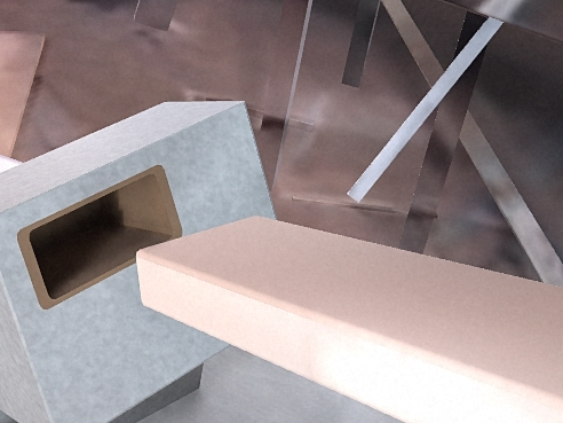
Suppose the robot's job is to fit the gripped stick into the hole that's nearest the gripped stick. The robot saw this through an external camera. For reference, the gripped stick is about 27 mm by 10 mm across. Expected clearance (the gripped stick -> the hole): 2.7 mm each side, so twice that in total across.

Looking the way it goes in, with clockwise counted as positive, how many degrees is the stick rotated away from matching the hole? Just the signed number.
+10

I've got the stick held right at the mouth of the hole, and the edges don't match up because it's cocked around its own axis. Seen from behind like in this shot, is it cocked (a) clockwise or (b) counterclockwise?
a

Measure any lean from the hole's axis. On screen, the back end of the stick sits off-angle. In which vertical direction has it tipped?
Down
